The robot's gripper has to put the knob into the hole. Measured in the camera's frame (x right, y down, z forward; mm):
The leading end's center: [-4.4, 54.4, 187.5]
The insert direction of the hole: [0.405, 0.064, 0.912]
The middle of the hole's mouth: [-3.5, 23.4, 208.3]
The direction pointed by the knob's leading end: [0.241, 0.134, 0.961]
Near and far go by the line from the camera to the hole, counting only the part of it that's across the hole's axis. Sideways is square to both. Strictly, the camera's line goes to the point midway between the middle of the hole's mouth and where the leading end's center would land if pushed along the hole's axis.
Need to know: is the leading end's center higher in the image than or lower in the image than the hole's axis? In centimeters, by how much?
Lower, 3.3 cm
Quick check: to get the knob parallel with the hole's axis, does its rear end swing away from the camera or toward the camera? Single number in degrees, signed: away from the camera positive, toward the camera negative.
11
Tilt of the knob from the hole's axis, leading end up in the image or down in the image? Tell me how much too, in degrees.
Down, 1°
